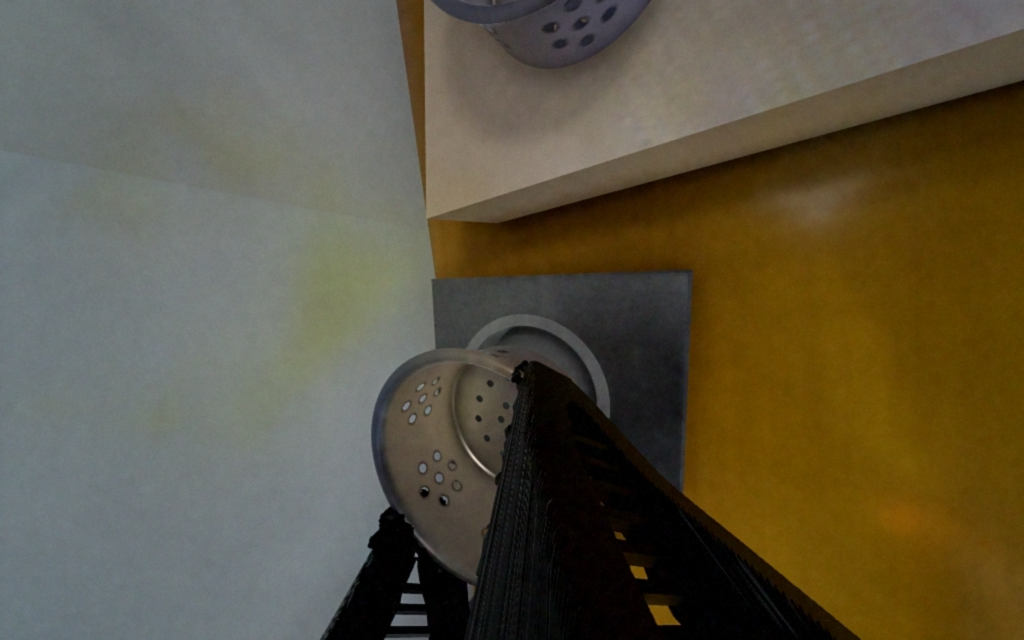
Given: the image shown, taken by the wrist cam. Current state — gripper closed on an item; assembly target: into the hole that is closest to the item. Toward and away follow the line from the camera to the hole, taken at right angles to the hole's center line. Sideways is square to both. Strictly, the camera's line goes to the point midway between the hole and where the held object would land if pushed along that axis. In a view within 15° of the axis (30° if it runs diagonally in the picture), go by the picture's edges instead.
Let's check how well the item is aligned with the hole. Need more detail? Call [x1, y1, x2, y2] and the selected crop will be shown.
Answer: [410, 250, 690, 530]
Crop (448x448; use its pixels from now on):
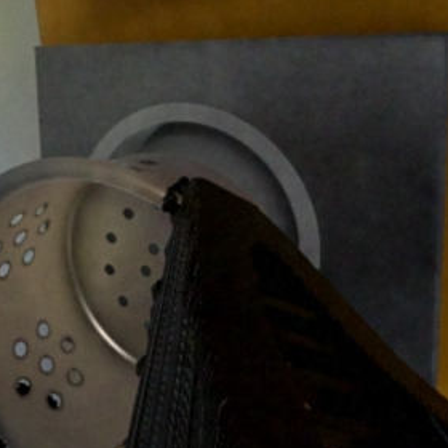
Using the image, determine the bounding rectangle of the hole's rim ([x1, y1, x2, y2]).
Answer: [92, 121, 299, 340]
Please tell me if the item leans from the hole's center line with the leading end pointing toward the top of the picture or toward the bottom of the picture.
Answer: Up
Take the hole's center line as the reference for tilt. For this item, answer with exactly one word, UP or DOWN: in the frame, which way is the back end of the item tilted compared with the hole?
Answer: DOWN
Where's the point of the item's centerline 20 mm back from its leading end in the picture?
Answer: [131, 314]
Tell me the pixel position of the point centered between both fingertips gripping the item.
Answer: [103, 308]
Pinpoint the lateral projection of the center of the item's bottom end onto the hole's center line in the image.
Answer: [138, 270]
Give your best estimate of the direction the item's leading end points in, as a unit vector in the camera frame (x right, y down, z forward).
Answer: [0.41, -0.17, 0.90]
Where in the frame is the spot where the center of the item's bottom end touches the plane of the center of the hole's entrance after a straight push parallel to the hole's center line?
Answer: [213, 231]
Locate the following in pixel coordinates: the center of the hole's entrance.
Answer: [185, 232]
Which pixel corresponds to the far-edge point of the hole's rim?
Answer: [119, 290]
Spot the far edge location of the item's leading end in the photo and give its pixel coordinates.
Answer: [100, 330]
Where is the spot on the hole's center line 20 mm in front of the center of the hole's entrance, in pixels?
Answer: [154, 257]
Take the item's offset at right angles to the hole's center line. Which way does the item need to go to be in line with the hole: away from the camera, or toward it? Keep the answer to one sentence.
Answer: It needs to go away from the camera.
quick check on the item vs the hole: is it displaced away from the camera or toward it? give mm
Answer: toward the camera, 7 mm
